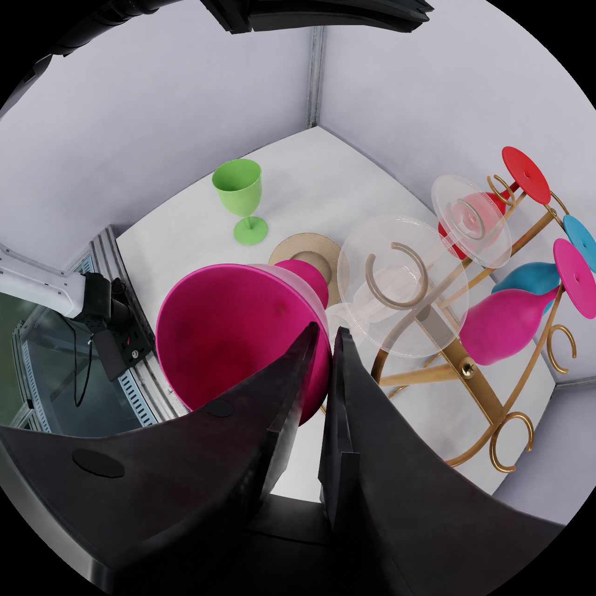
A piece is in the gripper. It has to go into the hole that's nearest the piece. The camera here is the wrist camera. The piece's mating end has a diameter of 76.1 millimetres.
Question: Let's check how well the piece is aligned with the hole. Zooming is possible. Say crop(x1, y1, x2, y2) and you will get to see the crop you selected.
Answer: crop(160, 210, 390, 440)
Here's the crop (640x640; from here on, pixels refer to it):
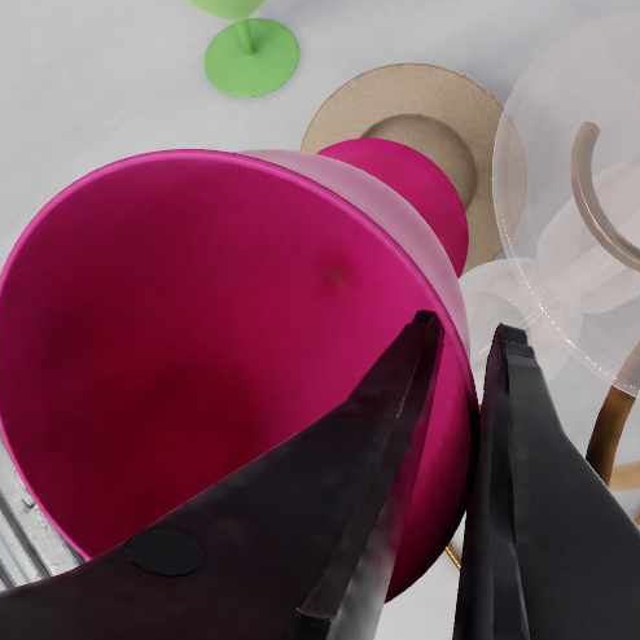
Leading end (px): (369, 237)
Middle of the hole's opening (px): (410, 180)
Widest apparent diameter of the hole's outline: 133 px
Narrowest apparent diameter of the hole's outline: 129 px
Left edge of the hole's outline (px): (344, 178)
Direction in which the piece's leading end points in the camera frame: [0.14, -0.18, 0.97]

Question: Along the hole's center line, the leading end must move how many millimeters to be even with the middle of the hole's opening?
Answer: Unclear when looking along the axis: about 130 to 171 mm. A side view would settle it.
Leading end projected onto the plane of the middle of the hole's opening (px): (407, 178)

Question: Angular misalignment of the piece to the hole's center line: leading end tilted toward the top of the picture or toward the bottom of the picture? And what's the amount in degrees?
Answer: 4° down

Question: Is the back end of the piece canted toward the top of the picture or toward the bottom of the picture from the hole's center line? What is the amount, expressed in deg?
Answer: 4° up

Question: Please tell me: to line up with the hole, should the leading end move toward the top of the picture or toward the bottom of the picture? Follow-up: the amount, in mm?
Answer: 1 mm down

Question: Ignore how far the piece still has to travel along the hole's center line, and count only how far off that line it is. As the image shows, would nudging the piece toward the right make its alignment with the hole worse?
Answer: No
